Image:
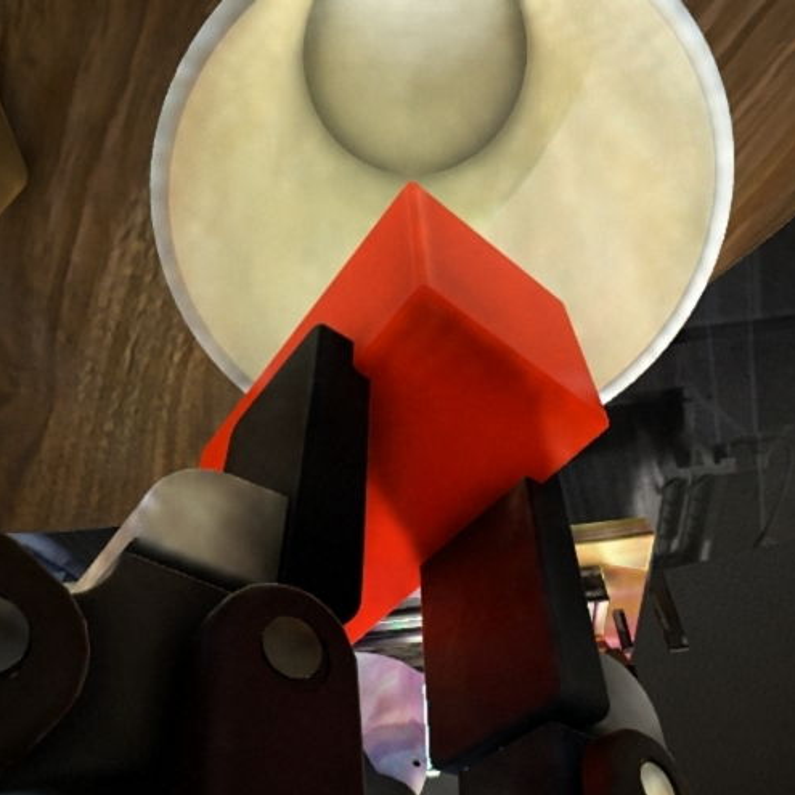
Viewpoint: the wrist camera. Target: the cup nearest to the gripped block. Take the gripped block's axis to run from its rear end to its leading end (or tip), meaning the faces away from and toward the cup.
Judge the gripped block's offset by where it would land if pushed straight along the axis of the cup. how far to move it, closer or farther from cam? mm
closer, 15 mm

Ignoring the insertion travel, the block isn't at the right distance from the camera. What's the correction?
Bring it closer to the camera.

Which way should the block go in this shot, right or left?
It should go right.
